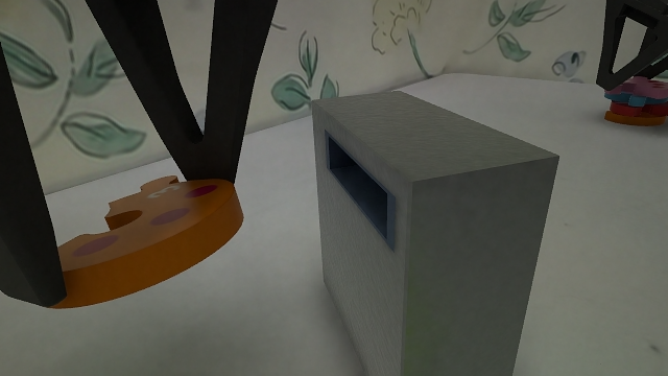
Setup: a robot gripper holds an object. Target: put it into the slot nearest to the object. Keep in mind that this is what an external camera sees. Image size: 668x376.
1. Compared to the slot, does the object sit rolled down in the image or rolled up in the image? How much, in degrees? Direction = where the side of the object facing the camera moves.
up, 7.8°
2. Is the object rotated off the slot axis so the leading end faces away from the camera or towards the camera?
towards
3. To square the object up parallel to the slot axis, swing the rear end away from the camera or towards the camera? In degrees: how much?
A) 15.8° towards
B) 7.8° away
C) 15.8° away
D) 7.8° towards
D
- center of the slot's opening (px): (352, 179)
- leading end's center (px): (239, 204)
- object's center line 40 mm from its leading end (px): (75, 248)
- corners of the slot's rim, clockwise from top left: (328, 135), (387, 193), (386, 239), (329, 169)
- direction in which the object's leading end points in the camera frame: [0.96, -0.26, 0.12]
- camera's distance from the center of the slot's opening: 10.7 cm
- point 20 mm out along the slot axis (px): (280, 191)
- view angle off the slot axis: 72.6°
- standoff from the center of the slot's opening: 30.7 mm
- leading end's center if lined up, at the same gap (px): (238, 198)
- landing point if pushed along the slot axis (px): (353, 184)
